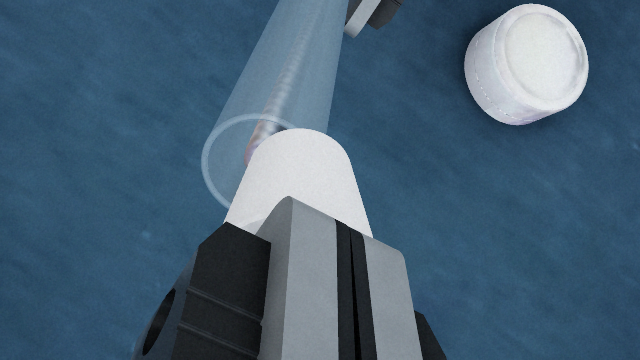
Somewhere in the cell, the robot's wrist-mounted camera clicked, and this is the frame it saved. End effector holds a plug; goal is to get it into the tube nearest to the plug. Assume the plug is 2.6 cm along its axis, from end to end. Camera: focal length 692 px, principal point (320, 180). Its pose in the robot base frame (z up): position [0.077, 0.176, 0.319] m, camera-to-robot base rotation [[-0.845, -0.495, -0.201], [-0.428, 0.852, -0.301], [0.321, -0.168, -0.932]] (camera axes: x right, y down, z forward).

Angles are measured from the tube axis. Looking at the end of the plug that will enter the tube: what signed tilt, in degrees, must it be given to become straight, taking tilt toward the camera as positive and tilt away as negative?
-2°

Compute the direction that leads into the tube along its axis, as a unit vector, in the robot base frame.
[0.00, -0.70, -0.72]

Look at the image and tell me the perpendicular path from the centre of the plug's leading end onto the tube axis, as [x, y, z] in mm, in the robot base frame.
[2.8, 8.8, -8.5]

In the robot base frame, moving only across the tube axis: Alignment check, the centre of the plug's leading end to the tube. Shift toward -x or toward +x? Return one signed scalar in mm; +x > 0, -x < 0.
3

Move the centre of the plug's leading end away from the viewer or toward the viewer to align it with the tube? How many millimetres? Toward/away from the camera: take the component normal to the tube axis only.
Away, 11 mm

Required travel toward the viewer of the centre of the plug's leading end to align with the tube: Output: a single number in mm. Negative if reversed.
-11
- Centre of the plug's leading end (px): (300, 171)
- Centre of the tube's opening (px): (259, 170)
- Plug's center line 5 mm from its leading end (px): (299, 190)
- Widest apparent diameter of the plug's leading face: 104 px
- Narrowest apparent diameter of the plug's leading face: 88 px
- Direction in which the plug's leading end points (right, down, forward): [0.00, -0.53, 0.85]

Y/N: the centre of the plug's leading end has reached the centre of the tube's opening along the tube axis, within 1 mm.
No
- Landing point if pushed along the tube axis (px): (309, 125)
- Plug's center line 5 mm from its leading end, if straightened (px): (297, 188)
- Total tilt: 5°
